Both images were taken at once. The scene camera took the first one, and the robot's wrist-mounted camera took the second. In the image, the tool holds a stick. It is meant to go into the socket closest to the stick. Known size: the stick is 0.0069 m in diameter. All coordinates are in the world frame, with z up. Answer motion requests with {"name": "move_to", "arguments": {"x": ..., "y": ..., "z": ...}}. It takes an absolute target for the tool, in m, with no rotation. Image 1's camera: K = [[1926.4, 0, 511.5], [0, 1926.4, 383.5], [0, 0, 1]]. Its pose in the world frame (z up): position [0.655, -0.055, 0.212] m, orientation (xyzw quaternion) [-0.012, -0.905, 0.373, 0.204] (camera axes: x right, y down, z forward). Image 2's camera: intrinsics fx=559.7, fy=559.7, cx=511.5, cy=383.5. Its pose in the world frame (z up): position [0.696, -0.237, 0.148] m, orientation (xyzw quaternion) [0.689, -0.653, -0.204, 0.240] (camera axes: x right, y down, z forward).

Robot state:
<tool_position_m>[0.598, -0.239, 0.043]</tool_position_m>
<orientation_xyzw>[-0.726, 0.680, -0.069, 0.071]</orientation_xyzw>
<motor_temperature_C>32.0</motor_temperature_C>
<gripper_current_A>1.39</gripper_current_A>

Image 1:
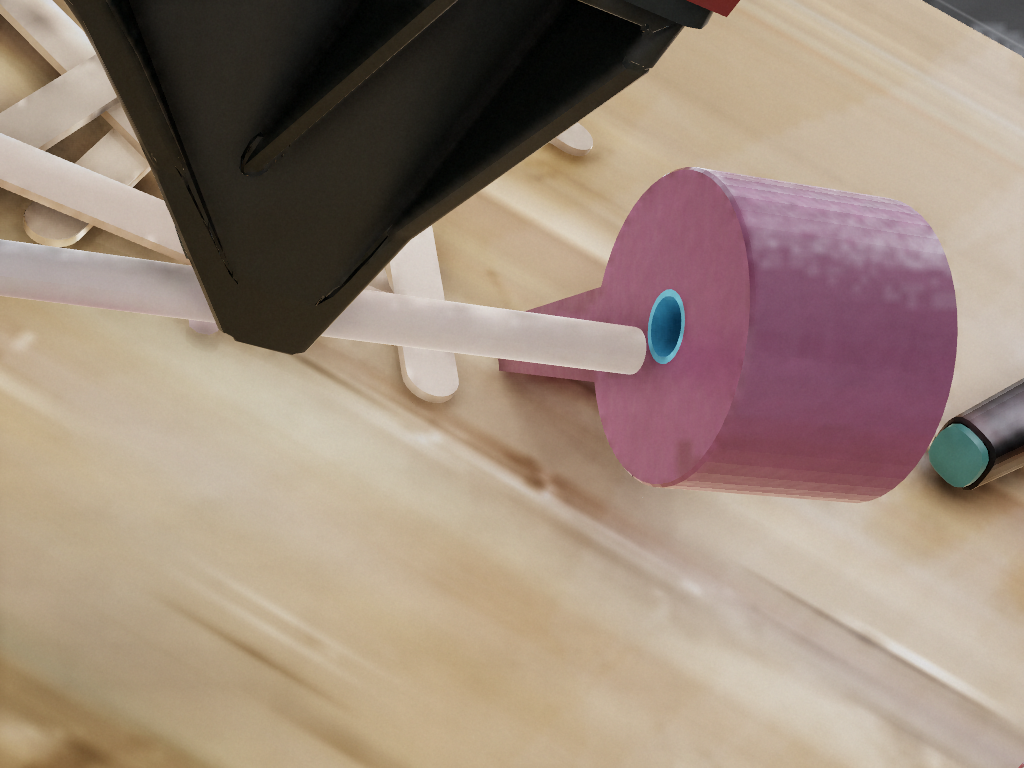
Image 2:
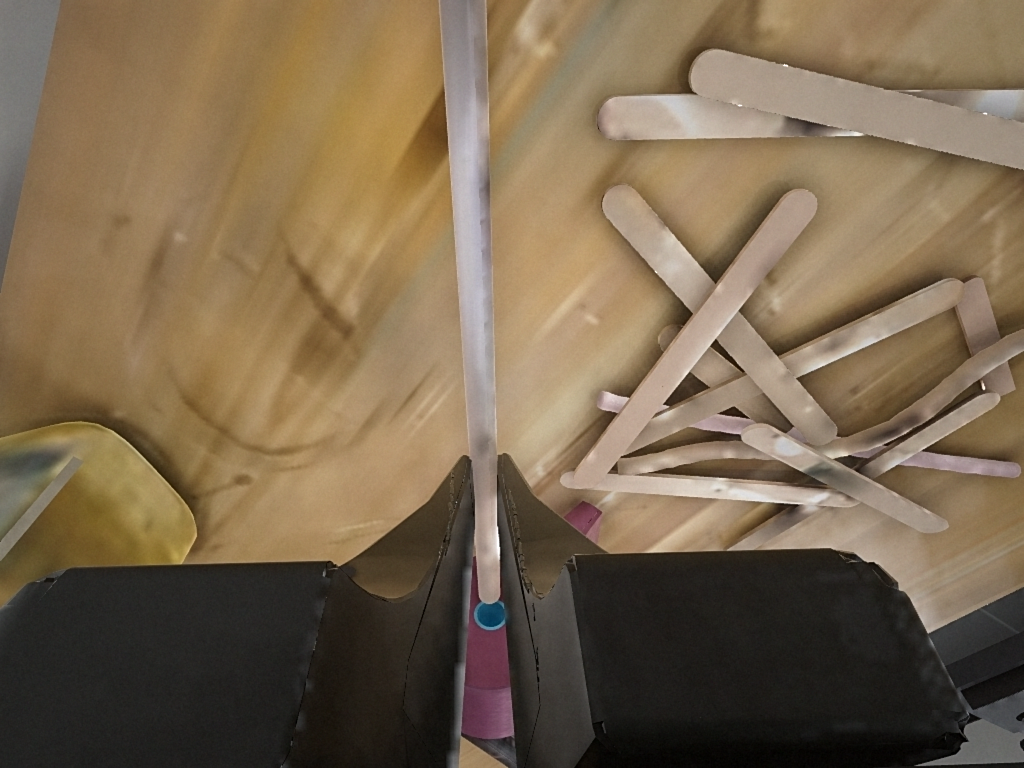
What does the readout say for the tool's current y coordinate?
-0.239 m

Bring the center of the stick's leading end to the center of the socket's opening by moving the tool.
{"name": "move_to", "arguments": {"x": 0.595, "y": -0.240, "z": 0.048}}

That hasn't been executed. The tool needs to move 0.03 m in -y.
{"name": "move_to", "arguments": {"x": 0.598, "y": -0.269, "z": 0.043}}
